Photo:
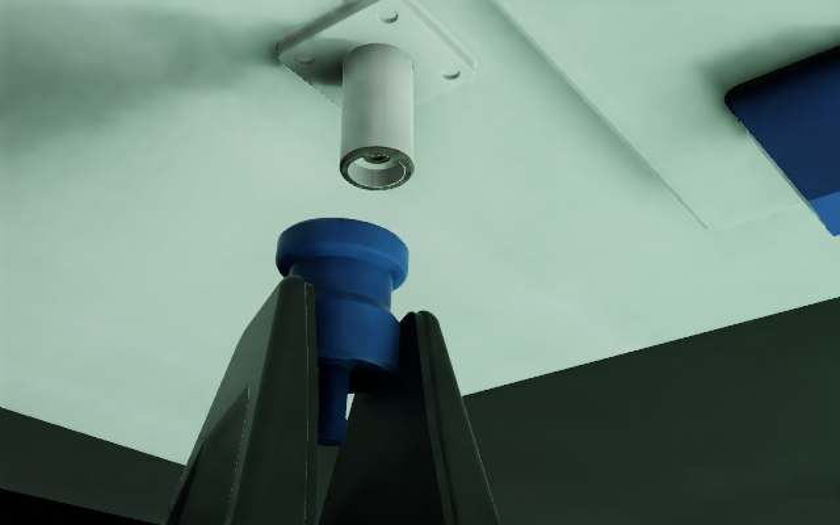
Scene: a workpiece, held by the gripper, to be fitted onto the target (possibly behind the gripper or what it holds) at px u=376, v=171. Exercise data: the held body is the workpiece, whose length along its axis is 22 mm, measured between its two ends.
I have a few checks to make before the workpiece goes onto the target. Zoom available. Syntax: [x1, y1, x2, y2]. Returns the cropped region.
[90, 20, 550, 480]
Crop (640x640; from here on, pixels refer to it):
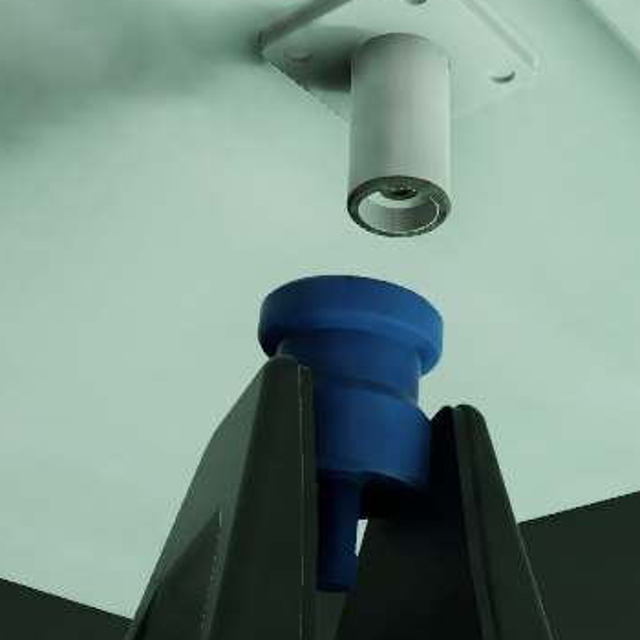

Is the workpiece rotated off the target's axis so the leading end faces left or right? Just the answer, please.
right

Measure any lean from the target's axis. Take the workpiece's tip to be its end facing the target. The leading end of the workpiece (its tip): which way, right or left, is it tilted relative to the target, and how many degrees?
Right, 3°

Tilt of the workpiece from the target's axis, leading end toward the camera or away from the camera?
toward

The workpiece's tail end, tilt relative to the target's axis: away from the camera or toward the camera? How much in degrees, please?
away, 4 deg

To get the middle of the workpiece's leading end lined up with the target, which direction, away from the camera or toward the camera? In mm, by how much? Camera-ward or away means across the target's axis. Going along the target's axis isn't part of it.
toward, 3 mm

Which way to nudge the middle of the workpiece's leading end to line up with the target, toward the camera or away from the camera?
toward
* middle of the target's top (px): (398, 211)
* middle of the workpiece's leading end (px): (352, 313)
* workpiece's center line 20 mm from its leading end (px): (332, 558)
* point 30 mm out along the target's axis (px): (395, 567)
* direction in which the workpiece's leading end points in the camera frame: [0.04, -0.91, 0.42]
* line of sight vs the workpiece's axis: 65 deg
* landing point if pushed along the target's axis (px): (355, 227)
